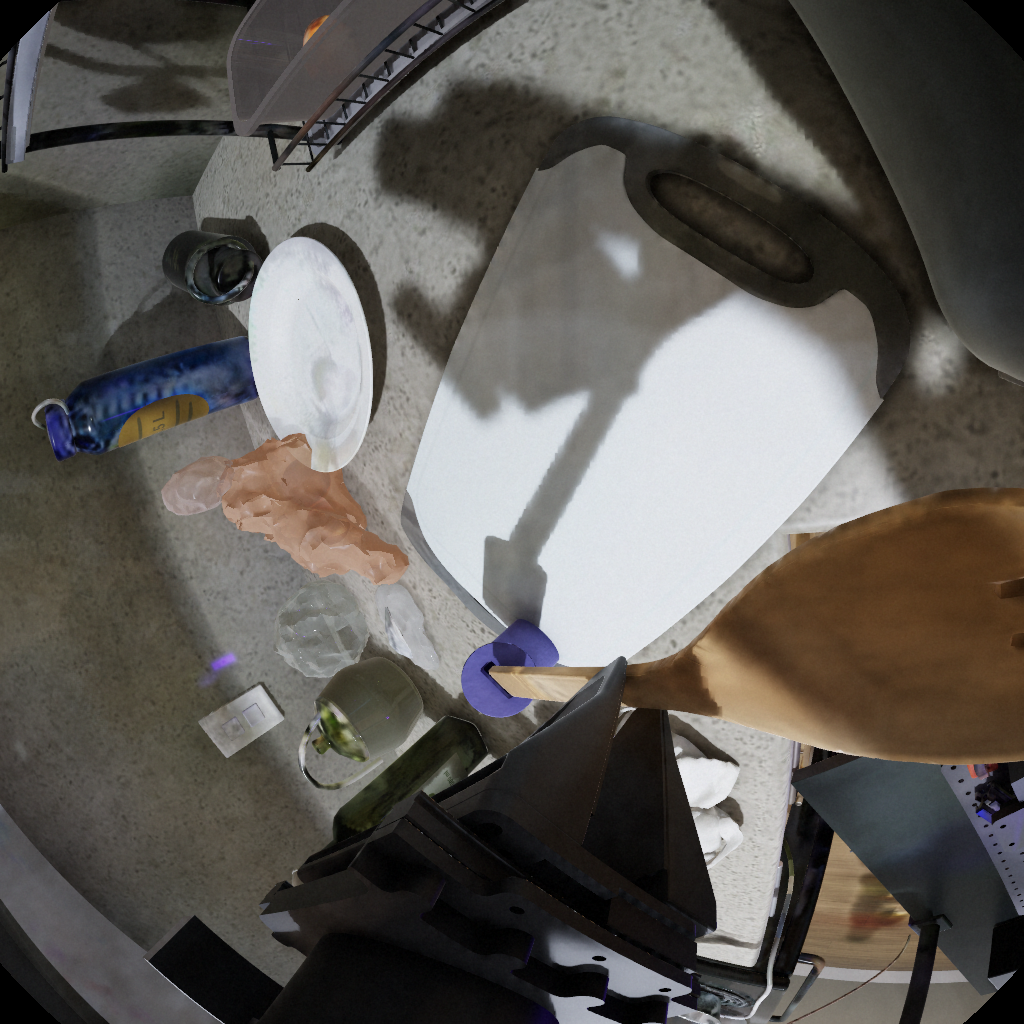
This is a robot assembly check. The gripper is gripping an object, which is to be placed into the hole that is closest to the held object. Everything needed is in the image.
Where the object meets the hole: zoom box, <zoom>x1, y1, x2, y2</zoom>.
<zoom>460, 640, 560, 740</zoom>
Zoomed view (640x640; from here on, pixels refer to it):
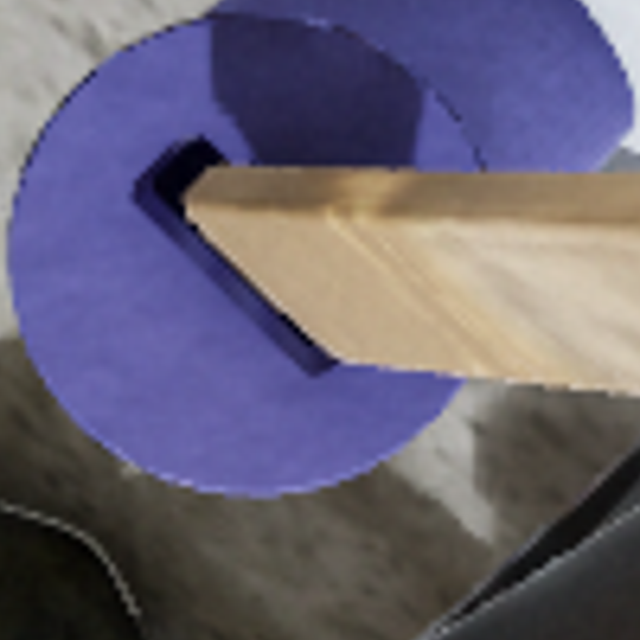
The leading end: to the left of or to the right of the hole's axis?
Right
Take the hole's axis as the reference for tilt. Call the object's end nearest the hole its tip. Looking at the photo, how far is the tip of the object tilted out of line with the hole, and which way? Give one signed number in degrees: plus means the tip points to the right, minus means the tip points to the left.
-16°
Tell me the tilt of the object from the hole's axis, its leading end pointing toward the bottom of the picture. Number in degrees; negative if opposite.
1
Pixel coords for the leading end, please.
(271, 262)
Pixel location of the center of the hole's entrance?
(253, 254)
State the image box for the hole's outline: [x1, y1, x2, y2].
[122, 124, 386, 384]
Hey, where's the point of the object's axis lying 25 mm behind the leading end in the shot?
(343, 269)
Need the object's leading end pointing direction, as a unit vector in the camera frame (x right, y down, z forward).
[-0.28, 0.32, 0.91]
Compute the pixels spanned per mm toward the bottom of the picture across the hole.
9.7
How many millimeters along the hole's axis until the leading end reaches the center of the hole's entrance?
Unclear when looking along the axis: roughly 0 to 10 mm. A side view would settle it.
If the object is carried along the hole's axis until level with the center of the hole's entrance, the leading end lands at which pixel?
(272, 260)
